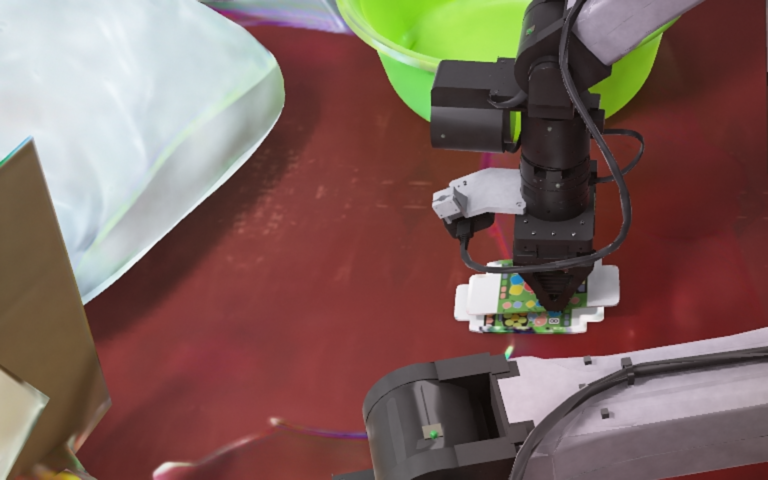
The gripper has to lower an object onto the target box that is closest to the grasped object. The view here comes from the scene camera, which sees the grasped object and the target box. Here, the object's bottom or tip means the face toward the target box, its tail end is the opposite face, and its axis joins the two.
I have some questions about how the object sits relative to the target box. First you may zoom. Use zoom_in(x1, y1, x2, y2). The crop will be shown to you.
zoom_in(410, 130, 760, 480)
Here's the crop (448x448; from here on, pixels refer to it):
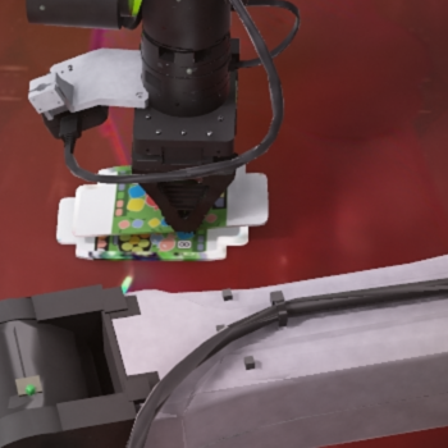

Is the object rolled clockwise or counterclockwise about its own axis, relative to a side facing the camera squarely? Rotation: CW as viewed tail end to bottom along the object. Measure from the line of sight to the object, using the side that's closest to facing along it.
clockwise

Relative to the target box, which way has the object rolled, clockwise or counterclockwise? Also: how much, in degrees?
counterclockwise, 1°

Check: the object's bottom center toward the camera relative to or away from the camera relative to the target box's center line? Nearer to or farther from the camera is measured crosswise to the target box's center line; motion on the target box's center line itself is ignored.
away

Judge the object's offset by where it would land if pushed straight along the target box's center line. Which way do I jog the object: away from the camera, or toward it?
toward

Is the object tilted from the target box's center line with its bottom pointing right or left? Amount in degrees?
right, 6°

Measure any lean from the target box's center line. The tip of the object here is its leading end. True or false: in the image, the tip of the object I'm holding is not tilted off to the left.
True

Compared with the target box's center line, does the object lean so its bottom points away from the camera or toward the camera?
away

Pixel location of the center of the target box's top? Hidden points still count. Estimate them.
(152, 227)

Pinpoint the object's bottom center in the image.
(169, 197)

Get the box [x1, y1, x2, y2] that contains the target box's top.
[56, 196, 249, 259]

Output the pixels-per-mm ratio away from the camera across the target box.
1.0

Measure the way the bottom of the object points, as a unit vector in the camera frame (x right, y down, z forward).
[0.20, 0.66, 0.72]

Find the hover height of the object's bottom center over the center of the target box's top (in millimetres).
20.8 mm

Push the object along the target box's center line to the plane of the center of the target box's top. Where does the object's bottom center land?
(171, 219)

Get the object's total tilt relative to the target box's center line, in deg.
8°

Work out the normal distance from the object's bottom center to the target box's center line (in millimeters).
14.8 mm
